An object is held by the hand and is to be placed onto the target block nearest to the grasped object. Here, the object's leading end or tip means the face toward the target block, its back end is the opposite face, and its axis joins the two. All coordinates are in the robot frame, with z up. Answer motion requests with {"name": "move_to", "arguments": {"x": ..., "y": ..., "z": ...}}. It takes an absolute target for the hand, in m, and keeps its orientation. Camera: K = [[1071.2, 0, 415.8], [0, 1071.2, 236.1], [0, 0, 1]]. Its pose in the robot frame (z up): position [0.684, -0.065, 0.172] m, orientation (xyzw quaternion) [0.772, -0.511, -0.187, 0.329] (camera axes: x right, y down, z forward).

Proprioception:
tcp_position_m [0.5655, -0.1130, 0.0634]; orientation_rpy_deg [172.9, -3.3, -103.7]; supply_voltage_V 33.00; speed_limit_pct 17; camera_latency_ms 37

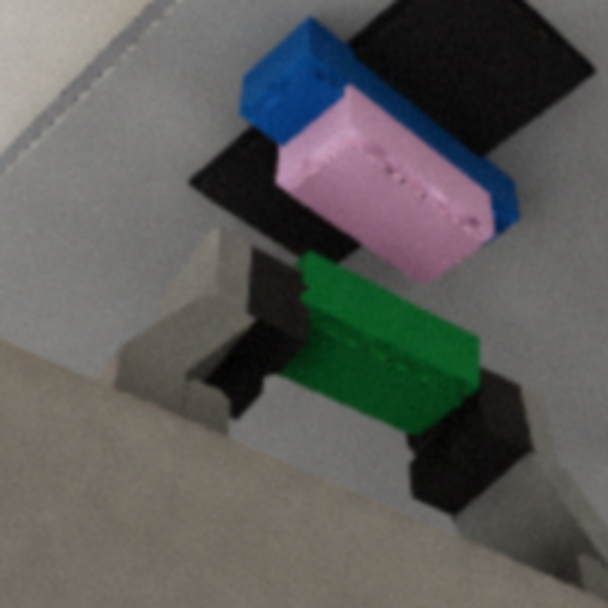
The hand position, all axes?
[0.5655, -0.1130, 0.0634]
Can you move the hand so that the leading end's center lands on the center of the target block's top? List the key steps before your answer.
Now at [0.5655, -0.1130, 0.0634]
Move by [0.0139, 0.0020, -0.0086]
x: 0.5655 + 0.0139 = 0.5794
y: -0.1130 + 0.0020 = -0.1110
z: 0.0634 - 0.0086 = 0.0548
=> {"name": "move_to", "arguments": {"x": 0.5794, "y": -0.1110, "z": 0.0548}}
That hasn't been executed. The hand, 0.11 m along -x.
{"name": "move_to", "arguments": {"x": 0.4555, "y": -0.1130, "z": 0.0634}}
